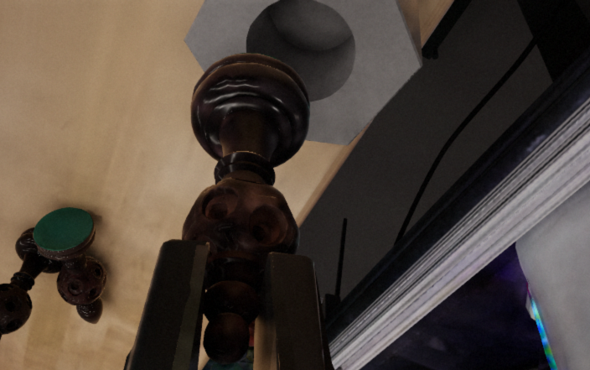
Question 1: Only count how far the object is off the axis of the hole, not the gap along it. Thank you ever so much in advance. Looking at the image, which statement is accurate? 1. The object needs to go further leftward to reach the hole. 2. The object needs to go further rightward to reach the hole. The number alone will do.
2
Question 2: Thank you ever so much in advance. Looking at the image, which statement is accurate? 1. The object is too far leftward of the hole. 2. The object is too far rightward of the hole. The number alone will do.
1
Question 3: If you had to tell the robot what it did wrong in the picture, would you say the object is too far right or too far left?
I'd say it's too far left.
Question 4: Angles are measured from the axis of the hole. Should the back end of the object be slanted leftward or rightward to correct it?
It should be slanted leftward.
